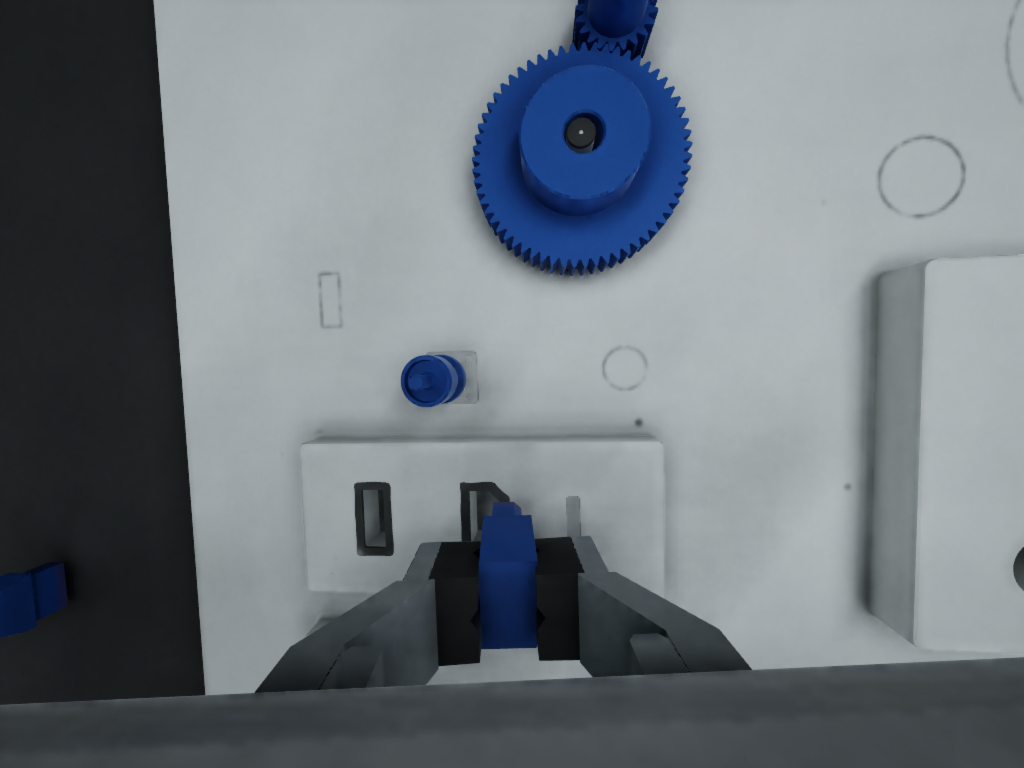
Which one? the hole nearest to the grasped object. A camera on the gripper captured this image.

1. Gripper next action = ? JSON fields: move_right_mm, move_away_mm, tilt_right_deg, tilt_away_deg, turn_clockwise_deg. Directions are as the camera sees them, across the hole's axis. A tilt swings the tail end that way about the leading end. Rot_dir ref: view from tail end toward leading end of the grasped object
{"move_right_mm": -7.1, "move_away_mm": 4.1, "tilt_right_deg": -9, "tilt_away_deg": -6, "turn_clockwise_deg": 0}
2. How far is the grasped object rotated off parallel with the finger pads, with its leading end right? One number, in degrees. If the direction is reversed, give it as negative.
-0.2
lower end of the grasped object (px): (507, 528)
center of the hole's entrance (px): (485, 519)
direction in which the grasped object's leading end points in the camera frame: [-0.02, -0.19, 0.98]
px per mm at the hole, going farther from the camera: 3.1
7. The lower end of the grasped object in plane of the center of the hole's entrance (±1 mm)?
no
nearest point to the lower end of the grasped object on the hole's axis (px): (479, 533)
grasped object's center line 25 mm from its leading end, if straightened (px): (494, 584)
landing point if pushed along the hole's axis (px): (510, 514)
